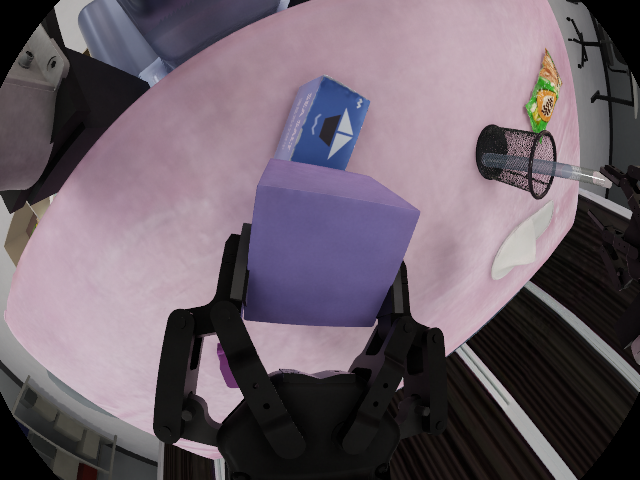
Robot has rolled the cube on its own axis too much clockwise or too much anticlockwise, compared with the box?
anticlockwise
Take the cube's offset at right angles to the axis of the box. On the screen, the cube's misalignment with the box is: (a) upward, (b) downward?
(a) upward
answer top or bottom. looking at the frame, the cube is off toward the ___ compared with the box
top
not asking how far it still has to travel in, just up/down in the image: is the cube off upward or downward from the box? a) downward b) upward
b
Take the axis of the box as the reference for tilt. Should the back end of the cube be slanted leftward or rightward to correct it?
It should be slanted rightward.
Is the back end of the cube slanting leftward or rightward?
It slants leftward.
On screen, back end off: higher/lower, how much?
Lower, 2°
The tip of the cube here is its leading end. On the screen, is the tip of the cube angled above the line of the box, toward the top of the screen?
Yes
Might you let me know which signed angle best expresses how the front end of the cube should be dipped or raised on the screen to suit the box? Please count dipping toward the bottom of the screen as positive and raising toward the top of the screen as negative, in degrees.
+2°
